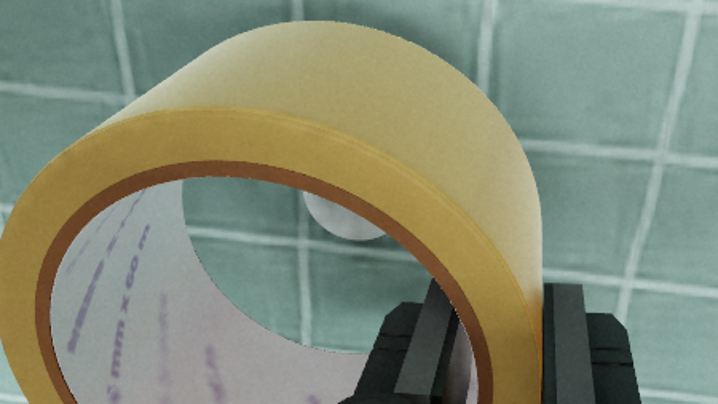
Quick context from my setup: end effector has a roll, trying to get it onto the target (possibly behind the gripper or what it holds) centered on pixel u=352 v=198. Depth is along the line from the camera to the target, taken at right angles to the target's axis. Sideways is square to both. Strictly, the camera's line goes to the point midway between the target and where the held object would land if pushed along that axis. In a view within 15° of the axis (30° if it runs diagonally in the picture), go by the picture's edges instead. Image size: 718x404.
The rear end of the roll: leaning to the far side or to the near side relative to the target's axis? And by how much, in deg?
0°

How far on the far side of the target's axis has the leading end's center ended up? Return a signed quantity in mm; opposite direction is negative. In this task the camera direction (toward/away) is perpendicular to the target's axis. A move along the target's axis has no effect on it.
-7.2

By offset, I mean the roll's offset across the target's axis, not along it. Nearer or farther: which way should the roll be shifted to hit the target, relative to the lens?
Farther

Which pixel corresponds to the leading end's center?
(335, 225)

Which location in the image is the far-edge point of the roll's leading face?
(271, 365)

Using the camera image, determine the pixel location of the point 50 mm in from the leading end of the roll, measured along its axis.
(267, 360)

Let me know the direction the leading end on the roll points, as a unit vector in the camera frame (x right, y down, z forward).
[0.13, -0.48, 0.87]

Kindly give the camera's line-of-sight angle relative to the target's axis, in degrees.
30°

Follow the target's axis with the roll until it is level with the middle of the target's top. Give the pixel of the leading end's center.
(359, 175)
